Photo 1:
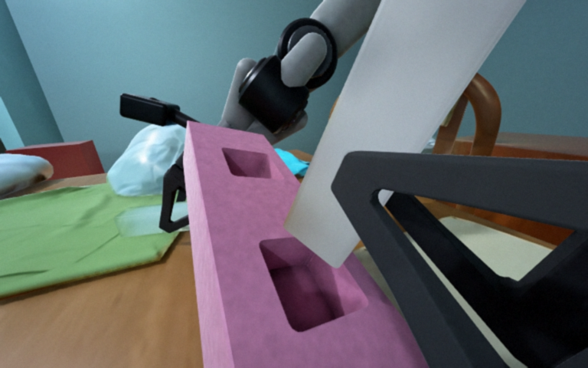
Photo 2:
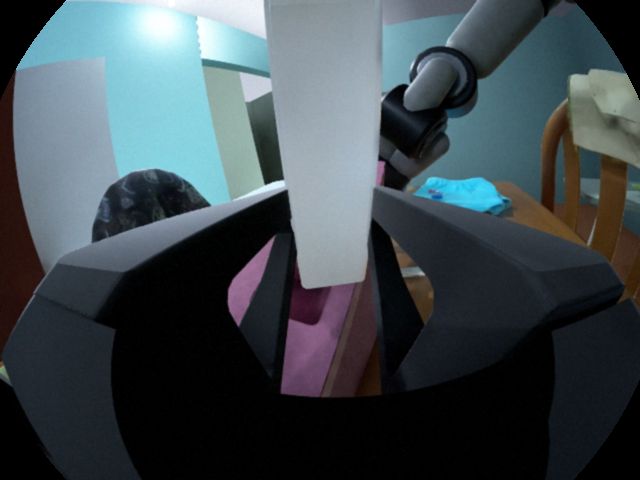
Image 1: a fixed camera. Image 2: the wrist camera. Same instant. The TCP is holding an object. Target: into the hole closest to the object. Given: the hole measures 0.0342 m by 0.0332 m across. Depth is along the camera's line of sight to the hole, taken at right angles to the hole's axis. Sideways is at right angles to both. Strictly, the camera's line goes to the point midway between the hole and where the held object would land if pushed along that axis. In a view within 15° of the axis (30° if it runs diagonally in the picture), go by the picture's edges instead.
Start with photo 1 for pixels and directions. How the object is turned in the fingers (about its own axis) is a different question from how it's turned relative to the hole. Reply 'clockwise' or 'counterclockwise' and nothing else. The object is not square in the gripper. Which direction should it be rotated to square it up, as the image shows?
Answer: clockwise
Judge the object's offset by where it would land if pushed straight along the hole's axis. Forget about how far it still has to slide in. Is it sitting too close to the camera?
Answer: No
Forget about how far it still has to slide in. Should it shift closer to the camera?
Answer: Yes
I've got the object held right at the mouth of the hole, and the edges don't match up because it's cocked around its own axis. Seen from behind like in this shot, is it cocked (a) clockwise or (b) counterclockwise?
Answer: b
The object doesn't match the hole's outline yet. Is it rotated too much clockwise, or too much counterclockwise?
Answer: It's rotated too much counterclockwise.
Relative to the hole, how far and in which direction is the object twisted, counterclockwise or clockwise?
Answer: It's twisted 27° counterclockwise.
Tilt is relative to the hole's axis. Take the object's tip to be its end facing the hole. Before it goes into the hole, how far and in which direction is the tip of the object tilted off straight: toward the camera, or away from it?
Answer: 2° toward the camera
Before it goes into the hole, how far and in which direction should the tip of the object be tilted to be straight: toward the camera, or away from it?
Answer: 2° away from the camera
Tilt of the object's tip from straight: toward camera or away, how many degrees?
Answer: Toward, 2°
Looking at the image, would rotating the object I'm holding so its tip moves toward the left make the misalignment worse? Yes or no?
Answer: No
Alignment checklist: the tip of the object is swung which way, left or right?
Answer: right
